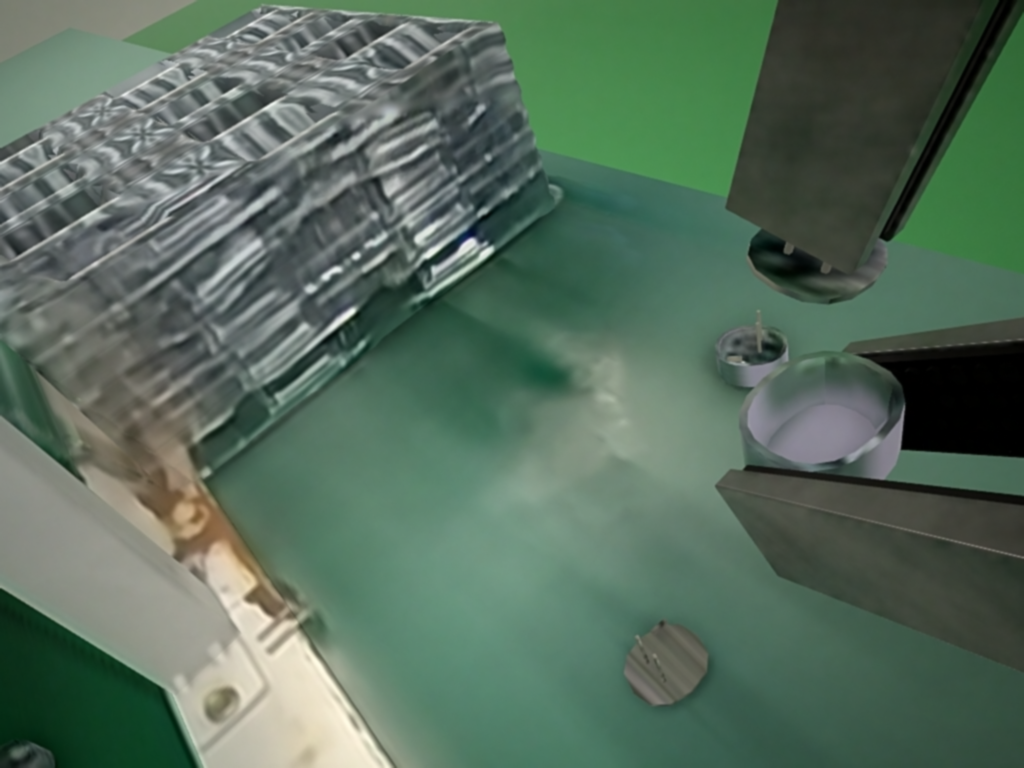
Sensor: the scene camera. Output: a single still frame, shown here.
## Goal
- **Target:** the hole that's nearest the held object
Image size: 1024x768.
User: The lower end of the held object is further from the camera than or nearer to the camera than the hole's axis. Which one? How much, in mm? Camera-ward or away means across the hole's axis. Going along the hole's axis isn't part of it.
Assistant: Further, 16 mm
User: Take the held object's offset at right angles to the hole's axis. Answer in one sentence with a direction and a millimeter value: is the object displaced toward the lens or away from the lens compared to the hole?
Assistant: It is displaced 16 mm away from the lens.
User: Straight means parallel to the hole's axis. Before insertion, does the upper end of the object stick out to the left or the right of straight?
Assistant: right
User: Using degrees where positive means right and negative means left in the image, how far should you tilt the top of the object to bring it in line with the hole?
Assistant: -18°
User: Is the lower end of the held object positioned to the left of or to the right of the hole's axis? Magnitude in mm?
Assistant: 0 mm
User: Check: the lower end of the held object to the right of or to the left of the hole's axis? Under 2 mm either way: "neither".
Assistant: neither
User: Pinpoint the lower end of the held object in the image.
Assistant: x=815, y=257
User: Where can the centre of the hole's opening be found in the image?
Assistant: x=819, y=407
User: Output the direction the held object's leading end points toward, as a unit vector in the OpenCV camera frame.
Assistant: [0.01, 0.66, 0.75]
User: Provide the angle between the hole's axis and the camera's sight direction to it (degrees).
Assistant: 41°
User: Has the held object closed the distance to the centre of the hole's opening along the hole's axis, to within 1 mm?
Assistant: No
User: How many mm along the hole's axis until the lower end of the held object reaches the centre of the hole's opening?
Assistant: 19 mm
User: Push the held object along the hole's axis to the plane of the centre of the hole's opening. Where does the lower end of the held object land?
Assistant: x=816, y=340
